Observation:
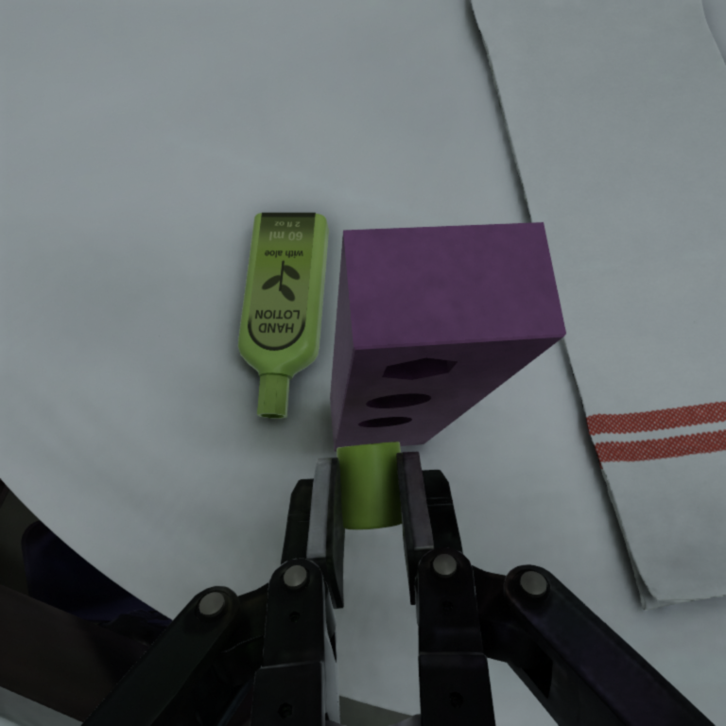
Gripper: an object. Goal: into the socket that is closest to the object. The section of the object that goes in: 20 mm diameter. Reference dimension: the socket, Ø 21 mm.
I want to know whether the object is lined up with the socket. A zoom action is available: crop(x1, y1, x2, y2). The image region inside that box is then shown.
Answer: crop(260, 380, 460, 580)
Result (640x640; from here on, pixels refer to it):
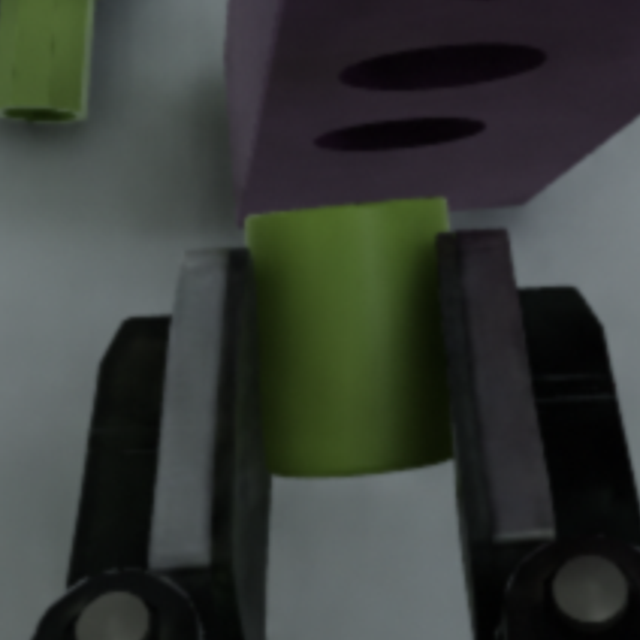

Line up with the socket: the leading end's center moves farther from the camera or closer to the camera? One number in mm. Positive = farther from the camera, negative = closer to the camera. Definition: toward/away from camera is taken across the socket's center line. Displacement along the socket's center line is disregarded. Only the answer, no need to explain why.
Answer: 2

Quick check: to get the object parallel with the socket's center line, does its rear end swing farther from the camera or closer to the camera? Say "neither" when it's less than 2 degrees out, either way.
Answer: Closer

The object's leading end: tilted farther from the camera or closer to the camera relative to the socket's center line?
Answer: Closer

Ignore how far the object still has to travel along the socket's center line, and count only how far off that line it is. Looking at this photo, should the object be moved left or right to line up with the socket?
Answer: It should be moved right.

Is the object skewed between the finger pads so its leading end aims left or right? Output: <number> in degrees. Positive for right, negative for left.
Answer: -1
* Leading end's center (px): (345, 206)
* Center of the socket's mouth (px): (442, 68)
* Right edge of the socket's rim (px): (547, 57)
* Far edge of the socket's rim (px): (441, 88)
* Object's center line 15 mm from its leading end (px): (361, 365)
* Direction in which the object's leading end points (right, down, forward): [-0.10, -0.98, 0.18]
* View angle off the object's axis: 88 degrees
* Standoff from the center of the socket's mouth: 13 mm
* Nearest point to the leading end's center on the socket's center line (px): (456, 198)
